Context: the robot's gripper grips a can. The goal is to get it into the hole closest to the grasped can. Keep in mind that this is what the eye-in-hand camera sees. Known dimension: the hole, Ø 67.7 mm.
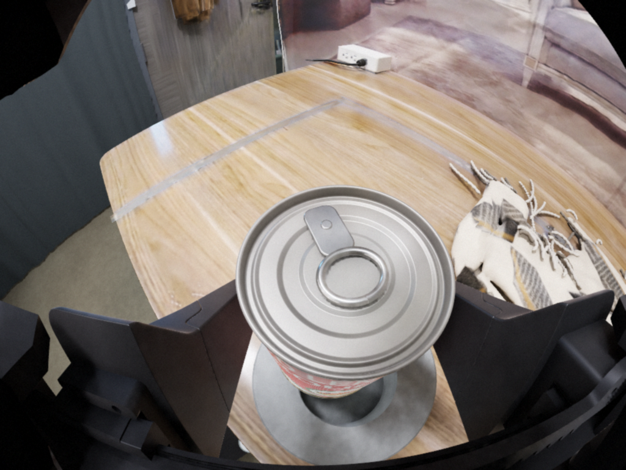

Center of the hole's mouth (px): (348, 378)
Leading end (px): (329, 346)
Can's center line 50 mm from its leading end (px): (335, 320)
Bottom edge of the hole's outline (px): (349, 427)
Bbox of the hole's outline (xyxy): [297, 331, 397, 426]
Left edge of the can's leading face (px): (276, 345)
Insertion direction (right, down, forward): [-0.01, 0.59, 0.81]
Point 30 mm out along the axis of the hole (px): (355, 372)

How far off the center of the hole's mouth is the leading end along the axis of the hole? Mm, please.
Hard to tell when looking along the axis: roughly 9 to 29 mm. A side view would help.
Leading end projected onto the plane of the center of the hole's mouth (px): (327, 351)

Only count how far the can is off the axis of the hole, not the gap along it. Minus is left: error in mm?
-13.4 mm

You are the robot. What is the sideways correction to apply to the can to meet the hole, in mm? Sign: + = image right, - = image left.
+13.4 mm

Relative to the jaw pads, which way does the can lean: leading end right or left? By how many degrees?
Left, 1°

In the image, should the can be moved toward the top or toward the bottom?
Bottom

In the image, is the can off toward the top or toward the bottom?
Top

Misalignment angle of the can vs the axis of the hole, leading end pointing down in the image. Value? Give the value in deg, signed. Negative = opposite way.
1

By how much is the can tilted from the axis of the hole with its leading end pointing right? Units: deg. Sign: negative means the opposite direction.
0
